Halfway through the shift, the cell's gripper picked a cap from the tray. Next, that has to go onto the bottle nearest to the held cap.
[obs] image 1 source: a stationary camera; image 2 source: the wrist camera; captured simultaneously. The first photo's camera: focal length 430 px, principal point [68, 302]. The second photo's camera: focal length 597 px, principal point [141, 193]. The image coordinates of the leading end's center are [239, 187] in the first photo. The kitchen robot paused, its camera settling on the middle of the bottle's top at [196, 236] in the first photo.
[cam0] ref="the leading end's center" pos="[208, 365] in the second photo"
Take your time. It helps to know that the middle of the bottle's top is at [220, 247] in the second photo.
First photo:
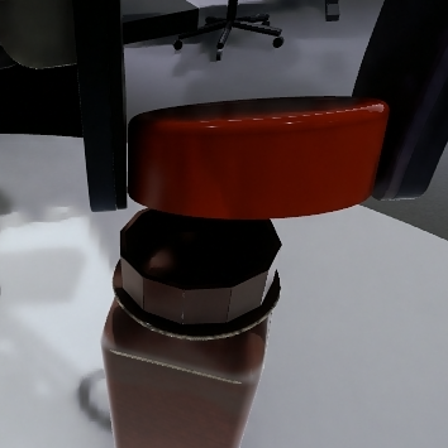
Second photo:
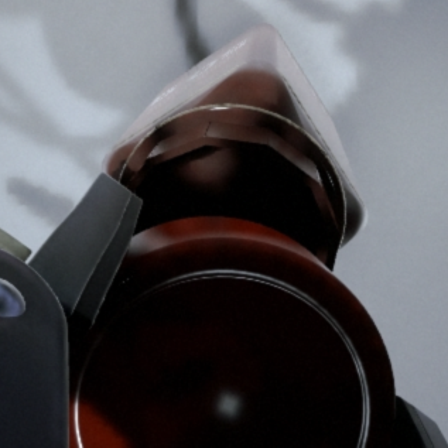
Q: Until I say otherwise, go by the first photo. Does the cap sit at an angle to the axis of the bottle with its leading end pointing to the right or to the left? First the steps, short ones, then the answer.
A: Leading end at [239, 187]
10 mm back along its center line: [244, 133]
If it were straight, that would be at [247, 138]
The difference has a component of 3.0 px to the left
At about 5.79 px/mm, that's 3.0 / 5.79 = 0.5 mm
Its tail end leans asin(0.5 / 10) = 3° that way, so its leading end points to the right
Answer: Right
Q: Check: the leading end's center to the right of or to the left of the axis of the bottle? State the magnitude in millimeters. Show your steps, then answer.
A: Leading end at [239, 187], bottle at [196, 236]
Gap along the axis ≈ 18.0 mm
Pushed straight on, it lands at [228, 257]
Its miss has a component of 34.6 px to the right
Scale that way ≈ 4.46 px/mm
Offset = 34.6 / 4.46 = 7.8 mm
Answer: Right, 7.8 mm
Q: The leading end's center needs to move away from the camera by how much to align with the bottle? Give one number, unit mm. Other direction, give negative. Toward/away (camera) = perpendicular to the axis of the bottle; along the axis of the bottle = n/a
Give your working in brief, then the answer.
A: The first photo: leading end at [239, 187], bottle at [196, 236]
The second photo: leading end at [208, 365], bottle at [220, 247]
Let g be the gap along the axis, d the offset away from the first photo's camera, and s the offset to the right in the first photo
s ≈ 7.8 mm
In the first photo it looks 10.1 mm out along the axis: 0.8 g + 0.6 d - 0.03 s = 10.1
In the second photo it looks 17.1 mm out along the axis: 0.44 g - 0.68 d + 0.59 s = 17.1
Solving: g = 18.0 mm, d = -6.7 mm
Answer: 6.7
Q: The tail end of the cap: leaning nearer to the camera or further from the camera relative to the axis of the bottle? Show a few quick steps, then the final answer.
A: If it were straight, the cap would be seen about 59° from end-on
It's seen about 77° from end-on
Its tail end leans 77 - 59 = 18° further from the camera, so its leading end points nearer to the camera
Answer: Further
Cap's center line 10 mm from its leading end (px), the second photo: [216, 396]
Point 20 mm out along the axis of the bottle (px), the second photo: [208, 310]
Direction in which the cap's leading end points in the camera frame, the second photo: [0.01, -0.12, 0.99]
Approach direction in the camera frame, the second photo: [0.20, -0.35, 0.91]
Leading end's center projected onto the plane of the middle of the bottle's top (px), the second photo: [218, 301]
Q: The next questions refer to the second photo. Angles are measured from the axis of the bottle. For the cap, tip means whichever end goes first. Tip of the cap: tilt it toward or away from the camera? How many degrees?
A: Toward, 15°
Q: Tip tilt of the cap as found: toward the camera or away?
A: As found, the tip is tilted 15° away from the camera.
